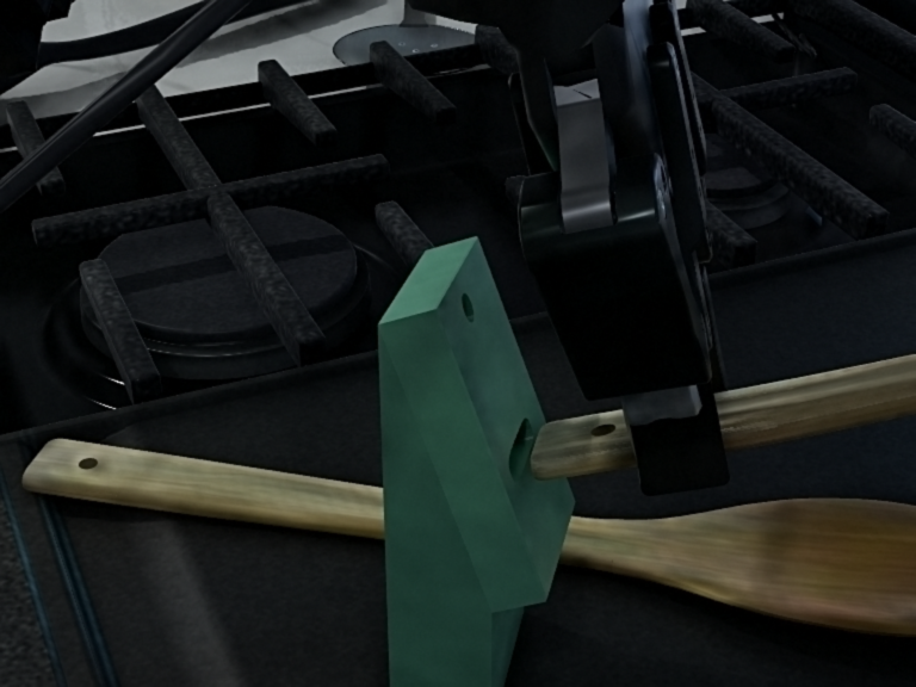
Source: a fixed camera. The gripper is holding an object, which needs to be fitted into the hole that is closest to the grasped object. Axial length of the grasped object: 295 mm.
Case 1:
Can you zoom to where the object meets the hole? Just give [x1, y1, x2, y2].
[356, 127, 916, 687]
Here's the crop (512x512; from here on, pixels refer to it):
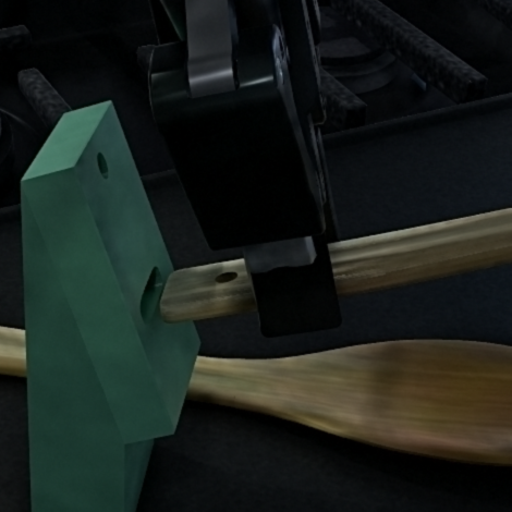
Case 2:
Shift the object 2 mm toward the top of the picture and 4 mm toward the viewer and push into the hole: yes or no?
Yes. It's already straight, so go ahead.
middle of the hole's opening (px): (151, 294)
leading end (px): (166, 297)
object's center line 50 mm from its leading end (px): (344, 258)
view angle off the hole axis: 73°
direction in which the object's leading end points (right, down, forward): [-0.93, 0.23, 0.30]
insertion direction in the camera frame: [-0.92, 0.24, 0.32]
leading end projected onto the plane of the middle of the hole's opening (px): (157, 299)
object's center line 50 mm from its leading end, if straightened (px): (343, 256)
